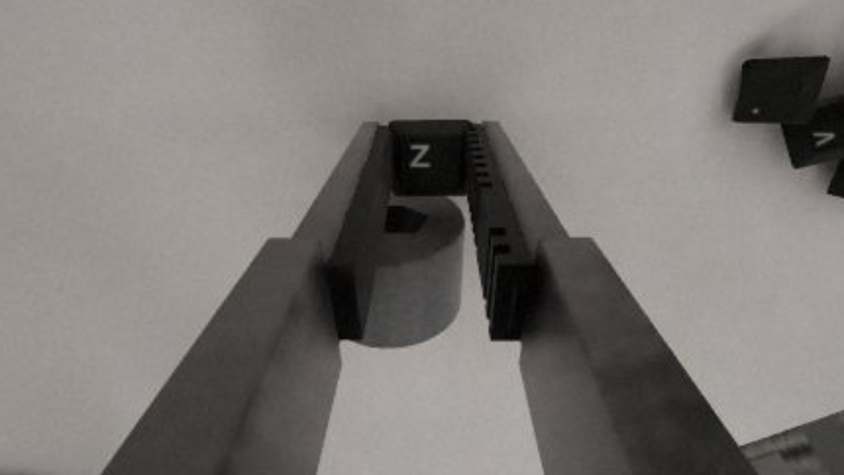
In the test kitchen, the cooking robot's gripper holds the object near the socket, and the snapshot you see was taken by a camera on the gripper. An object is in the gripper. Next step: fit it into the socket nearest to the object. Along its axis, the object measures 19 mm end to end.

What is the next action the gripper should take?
Move the object 10 mm left and 3 mm closer to the camera. Then guide it straight in.
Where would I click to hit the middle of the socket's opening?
(388, 218)
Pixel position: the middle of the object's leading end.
(430, 198)
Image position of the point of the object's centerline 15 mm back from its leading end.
(430, 137)
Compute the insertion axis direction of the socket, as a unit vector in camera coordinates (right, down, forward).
[0.01, 0.84, 0.54]
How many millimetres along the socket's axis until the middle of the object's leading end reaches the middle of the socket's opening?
3 mm
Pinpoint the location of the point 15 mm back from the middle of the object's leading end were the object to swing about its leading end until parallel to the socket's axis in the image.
(430, 137)
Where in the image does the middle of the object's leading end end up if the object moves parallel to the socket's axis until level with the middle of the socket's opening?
(430, 209)
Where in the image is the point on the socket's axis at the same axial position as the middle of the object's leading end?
(387, 207)
